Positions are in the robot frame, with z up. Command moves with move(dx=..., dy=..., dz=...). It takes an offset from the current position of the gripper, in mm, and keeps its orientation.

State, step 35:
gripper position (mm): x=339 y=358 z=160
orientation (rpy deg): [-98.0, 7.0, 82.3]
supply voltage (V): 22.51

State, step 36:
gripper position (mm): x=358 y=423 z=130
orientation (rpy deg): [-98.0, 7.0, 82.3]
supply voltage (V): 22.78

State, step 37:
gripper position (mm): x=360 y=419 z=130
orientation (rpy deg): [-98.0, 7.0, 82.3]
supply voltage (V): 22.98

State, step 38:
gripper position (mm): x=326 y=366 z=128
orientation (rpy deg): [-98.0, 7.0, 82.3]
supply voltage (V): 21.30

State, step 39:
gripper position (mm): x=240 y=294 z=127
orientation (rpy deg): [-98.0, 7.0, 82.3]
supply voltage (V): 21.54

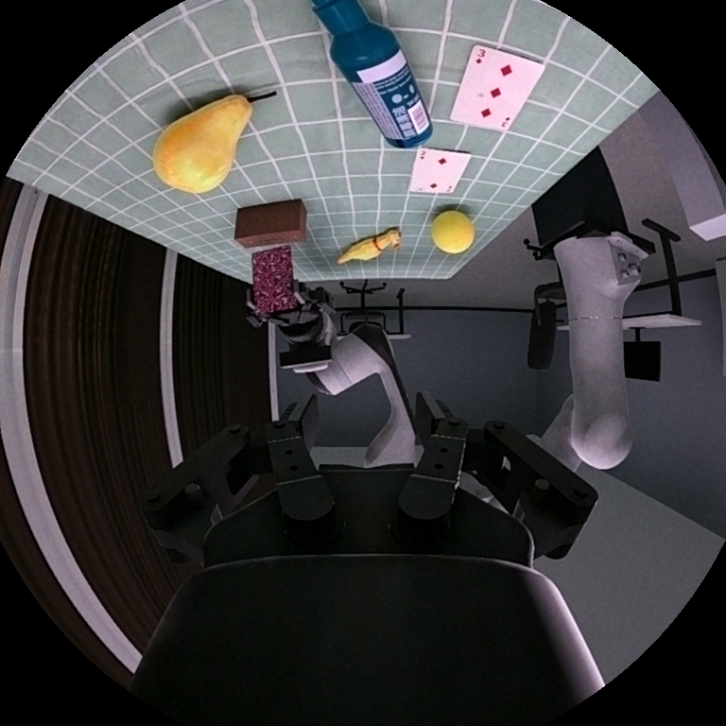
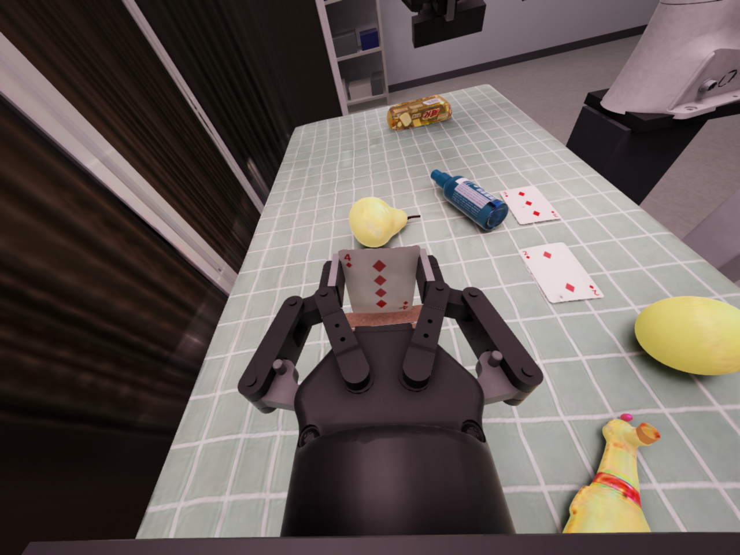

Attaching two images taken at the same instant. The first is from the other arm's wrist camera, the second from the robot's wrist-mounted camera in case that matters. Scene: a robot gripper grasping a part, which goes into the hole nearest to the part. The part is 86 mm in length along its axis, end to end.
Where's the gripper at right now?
x=240 y=294 z=127

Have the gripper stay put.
move(dx=0, dy=0, dz=0)

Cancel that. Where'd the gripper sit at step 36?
x=358 y=423 z=130

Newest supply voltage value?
21.54 V
